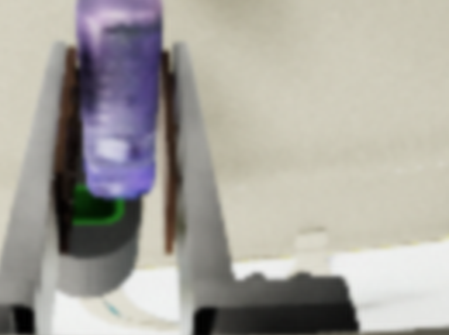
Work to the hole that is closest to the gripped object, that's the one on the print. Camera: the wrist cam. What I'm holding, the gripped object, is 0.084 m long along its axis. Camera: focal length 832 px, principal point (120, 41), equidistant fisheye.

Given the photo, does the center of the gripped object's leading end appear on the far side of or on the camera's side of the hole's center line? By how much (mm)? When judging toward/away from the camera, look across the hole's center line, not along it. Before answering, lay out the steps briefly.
Leading end at (120, 185), hole at (84, 204)
Gap along the axis ≈ 26.1 mm
Pushed straight in, it lands at (118, 219)
Its miss has a component of 14.3 px towards the camera
Scale that way ≈ 2.67 px/mm
Offset = 14.3 / 2.67 = 5.4 mm
So: 5.4 mm to the camera's side
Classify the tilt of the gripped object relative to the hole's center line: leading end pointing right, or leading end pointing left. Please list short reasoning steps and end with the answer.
Leading end at (120, 185)
50 mm back along its center line: (119, 88)
If it were straight, that would be at (126, 100)
The difference has a component of 6.2 px left
At about 3.84 px/mm, that's 6.2 / 3.84 = 1.6 mm
Its tail end leans asin(1.6 / 50) = 2° that way, so its leading end points right
So: Right
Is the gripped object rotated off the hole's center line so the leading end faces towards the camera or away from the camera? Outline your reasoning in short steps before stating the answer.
If it were straight, the gripped object would be seen about 26° from end-on
It's seen about 31° from end-on
Its tail end leans 31 - 26 = 5° away from the camera, so its leading end points towards the camera
So: Towards
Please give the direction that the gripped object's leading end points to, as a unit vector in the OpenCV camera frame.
[0.01, 0.65, 0.76]
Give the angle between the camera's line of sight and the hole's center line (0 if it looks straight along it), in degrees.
25
